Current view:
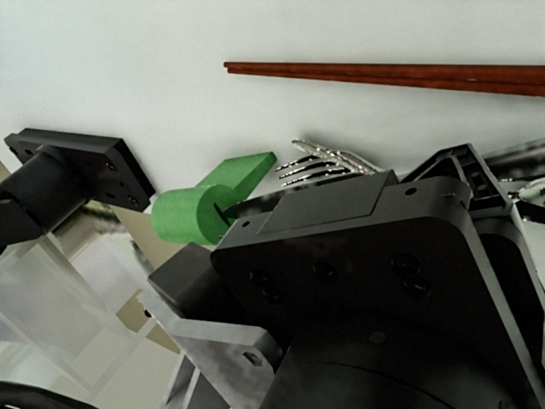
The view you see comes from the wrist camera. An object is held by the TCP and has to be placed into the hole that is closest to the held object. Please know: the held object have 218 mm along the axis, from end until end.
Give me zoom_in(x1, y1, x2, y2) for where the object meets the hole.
zoom_in(170, 150, 280, 260)
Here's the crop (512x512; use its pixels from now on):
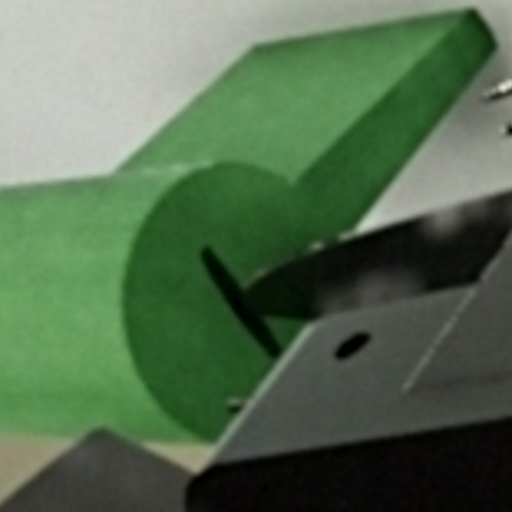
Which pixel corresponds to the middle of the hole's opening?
(240, 303)
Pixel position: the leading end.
(242, 305)
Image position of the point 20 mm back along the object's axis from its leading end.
(355, 283)
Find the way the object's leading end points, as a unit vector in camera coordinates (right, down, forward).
[-0.74, 0.15, 0.65]
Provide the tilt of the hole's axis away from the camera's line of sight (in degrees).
37
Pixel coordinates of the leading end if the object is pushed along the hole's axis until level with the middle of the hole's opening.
(228, 306)
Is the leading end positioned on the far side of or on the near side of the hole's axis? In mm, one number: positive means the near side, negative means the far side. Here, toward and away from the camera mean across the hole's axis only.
2
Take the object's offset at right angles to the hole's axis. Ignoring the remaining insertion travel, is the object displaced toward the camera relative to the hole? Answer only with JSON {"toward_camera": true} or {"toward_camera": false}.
{"toward_camera": true}
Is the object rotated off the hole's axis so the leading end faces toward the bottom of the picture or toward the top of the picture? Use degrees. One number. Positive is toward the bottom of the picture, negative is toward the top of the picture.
7
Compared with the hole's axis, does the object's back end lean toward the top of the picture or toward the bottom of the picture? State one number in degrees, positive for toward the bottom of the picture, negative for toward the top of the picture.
-7
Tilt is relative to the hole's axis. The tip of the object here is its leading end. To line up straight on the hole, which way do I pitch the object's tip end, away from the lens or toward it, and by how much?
Away from the lens, 6°
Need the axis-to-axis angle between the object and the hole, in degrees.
9
